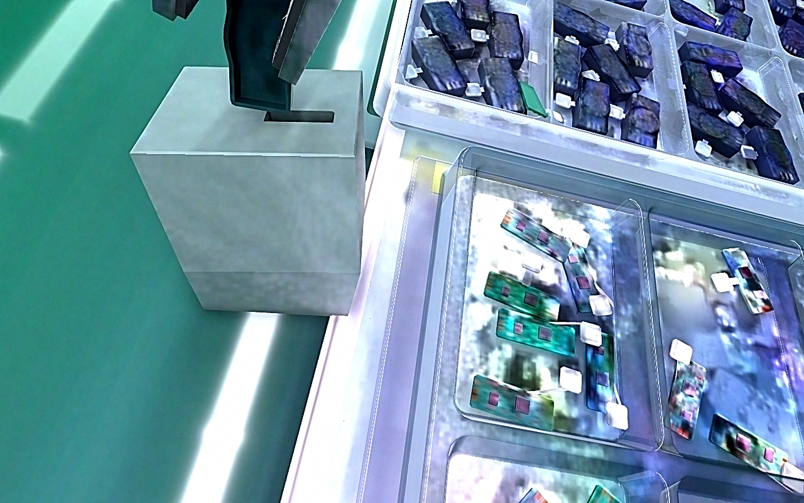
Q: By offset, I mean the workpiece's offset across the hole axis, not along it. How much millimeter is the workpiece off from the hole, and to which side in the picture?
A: 9 mm to the left
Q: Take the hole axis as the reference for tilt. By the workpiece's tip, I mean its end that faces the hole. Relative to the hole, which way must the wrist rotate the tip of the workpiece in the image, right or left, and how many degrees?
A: Right, 11 degrees
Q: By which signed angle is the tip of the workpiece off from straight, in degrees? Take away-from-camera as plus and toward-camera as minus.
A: -4°
